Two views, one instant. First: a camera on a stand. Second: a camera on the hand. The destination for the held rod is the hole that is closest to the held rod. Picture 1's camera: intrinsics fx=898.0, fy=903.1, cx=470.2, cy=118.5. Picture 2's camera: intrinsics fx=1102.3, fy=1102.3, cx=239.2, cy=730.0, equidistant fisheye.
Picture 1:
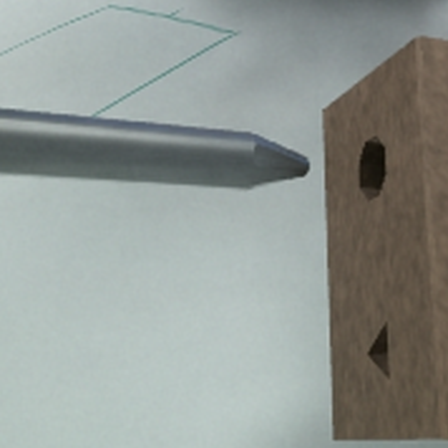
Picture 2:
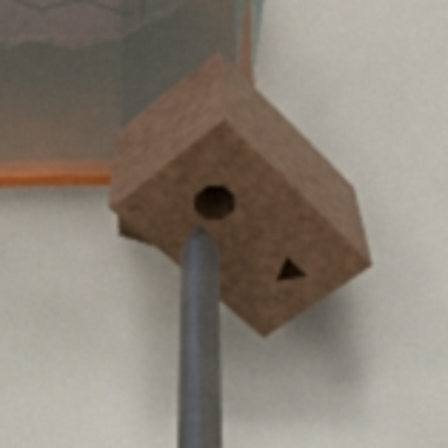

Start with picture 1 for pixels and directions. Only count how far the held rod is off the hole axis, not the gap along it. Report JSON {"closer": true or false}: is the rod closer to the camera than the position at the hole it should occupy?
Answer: {"closer": false}
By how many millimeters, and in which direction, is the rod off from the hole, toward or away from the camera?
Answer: 3.2 mm away from the camera
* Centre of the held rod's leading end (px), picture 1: (307, 166)
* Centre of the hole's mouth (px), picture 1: (372, 168)
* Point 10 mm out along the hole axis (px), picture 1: (287, 162)
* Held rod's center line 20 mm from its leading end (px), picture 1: (120, 151)
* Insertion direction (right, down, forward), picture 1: [0.85, 0.09, 0.52]
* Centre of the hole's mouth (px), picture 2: (214, 202)
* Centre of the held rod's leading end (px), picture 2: (199, 231)
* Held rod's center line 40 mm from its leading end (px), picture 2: (199, 383)
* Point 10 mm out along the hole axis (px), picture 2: (216, 234)
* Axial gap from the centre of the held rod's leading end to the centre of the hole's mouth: 6.4 mm
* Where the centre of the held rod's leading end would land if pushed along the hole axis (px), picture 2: (198, 211)
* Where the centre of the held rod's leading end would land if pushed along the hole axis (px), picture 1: (360, 170)
